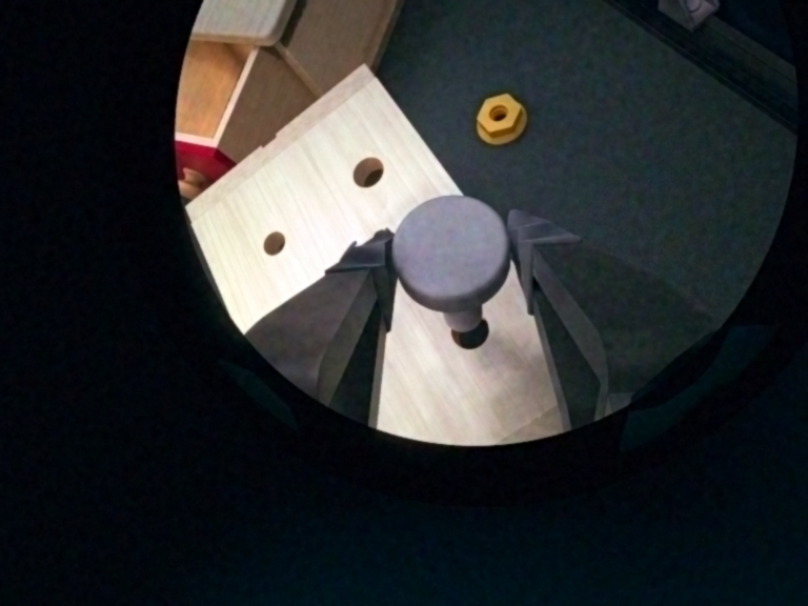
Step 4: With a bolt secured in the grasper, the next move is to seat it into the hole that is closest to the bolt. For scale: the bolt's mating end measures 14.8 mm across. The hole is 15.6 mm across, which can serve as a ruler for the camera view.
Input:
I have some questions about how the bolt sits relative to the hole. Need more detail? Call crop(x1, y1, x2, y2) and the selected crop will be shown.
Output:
crop(380, 220, 560, 400)
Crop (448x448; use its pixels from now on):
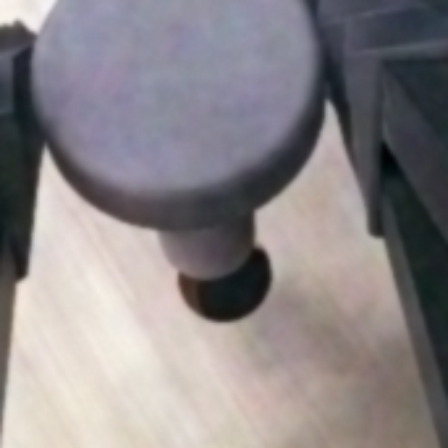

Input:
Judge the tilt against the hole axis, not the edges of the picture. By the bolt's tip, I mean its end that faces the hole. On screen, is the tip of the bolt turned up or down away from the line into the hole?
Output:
down

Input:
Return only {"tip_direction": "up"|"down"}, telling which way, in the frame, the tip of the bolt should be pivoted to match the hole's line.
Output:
{"tip_direction": "up"}

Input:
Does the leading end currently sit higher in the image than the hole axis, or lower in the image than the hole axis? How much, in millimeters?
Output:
higher, 2 mm

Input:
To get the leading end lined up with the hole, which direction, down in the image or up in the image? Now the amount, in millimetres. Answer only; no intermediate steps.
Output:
down, 2 mm

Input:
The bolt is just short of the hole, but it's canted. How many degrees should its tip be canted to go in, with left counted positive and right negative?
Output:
-10.6°

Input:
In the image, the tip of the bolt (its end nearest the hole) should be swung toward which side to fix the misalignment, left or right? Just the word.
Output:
right

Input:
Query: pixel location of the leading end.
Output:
(207, 235)

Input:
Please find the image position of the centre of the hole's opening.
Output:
(224, 275)

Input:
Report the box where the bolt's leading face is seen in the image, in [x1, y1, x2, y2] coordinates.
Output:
[159, 191, 255, 280]

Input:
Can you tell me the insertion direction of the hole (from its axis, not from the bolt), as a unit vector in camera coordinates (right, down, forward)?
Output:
[0.35, 0.25, 0.90]

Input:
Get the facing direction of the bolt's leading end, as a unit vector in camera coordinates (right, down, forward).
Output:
[0.17, 0.38, 0.91]

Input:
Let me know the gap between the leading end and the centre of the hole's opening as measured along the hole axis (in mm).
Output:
19 mm

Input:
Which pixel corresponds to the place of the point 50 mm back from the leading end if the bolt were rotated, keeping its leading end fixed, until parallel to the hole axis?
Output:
(99, 133)

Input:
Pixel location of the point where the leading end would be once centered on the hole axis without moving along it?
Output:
(194, 249)
